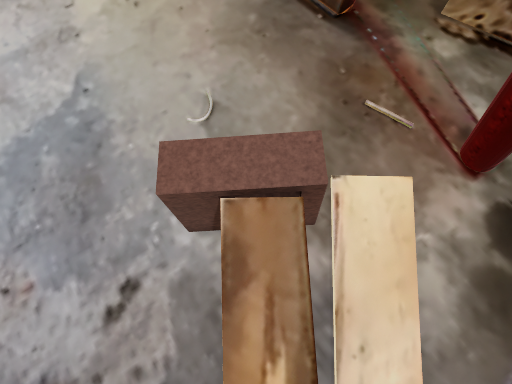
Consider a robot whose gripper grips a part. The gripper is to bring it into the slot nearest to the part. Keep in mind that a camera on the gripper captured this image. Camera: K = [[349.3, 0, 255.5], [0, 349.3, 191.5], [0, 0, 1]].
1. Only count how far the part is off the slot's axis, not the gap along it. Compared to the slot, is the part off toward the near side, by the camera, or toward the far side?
Toward the near side, 2.5 mm.
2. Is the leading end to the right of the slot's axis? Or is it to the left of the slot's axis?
right
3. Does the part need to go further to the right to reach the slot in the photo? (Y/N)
N
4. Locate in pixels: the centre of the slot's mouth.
x=260, y=196
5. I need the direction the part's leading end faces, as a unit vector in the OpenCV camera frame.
[-0.04, -0.92, 0.38]
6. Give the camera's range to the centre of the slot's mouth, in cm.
19.4 cm
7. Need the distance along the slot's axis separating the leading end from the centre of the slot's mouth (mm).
2.2
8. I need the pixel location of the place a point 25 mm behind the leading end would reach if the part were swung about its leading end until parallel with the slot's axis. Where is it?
x=264, y=243
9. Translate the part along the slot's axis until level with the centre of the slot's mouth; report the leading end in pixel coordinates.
x=261, y=195
